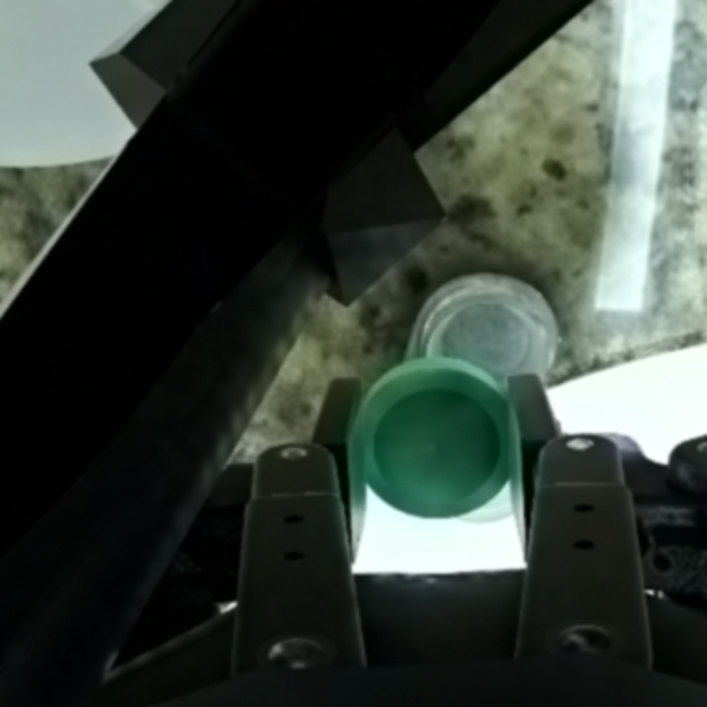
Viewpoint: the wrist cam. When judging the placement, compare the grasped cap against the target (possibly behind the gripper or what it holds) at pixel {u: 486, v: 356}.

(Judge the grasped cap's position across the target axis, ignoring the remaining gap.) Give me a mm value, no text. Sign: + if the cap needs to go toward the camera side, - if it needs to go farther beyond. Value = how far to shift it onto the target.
8

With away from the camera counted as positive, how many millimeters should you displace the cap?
-8 mm

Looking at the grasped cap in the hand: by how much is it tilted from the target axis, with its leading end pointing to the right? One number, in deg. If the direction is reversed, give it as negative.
-1

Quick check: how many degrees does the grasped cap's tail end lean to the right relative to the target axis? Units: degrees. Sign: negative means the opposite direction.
+1

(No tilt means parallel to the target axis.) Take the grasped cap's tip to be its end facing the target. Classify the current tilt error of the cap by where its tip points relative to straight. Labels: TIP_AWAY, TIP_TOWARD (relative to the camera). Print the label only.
TIP_AWAY

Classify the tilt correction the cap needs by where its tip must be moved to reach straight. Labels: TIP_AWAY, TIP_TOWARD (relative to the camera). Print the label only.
TIP_TOWARD
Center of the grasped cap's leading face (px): (436, 430)
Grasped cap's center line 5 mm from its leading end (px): (436, 439)
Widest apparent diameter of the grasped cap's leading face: 158 px
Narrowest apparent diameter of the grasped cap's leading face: 144 px
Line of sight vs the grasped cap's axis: 21 degrees
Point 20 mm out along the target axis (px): (490, 404)
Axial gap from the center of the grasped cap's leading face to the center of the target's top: 16 mm
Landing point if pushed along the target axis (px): (436, 391)
